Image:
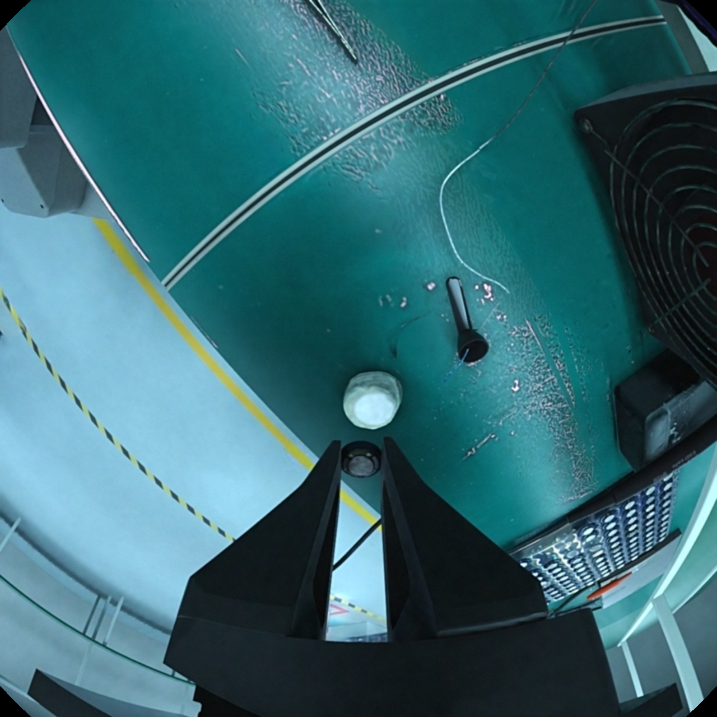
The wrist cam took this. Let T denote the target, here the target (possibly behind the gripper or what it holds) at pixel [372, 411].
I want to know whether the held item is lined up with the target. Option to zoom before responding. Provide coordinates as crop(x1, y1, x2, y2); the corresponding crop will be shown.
crop(290, 350, 440, 500)
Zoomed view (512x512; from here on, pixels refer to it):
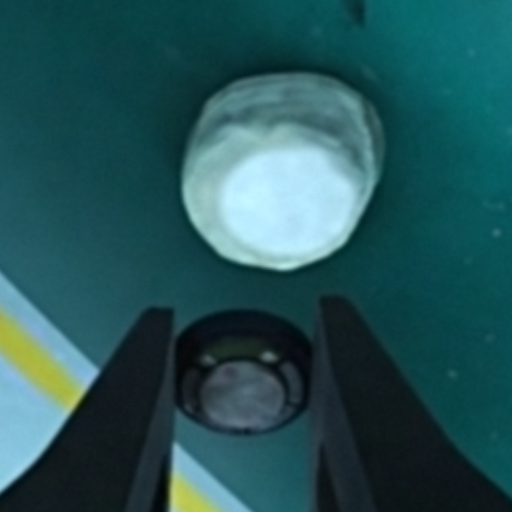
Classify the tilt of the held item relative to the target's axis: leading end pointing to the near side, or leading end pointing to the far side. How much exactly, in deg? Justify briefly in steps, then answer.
If it were straight, the held item would be seen about 45° from end-on
It's seen about 42° from end-on
Its back end leans 45 - 42 = 3° to the near side, so its leading end points to the far side
Final answer: 3° to the far side
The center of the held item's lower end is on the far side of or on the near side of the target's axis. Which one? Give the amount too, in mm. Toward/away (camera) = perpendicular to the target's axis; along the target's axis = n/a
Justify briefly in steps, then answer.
Leading end at (242, 365), target at (280, 208)
Gap along the axis ≈ 30.1 mm
Pushed straight on, it lands at (243, 197)
Its miss has a component of 11.1 px to the near side
Scale that way ≈ 6.26 px/mm
Offset = 11.1 / 6.26 = 1.8 mm
Final answer: 1.8 mm to the near side
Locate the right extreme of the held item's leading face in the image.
(318, 364)
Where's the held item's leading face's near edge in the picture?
(241, 307)
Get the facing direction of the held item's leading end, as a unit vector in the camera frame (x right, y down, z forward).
[0.02, -0.42, 0.91]
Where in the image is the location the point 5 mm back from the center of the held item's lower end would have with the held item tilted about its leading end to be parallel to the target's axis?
(242, 399)
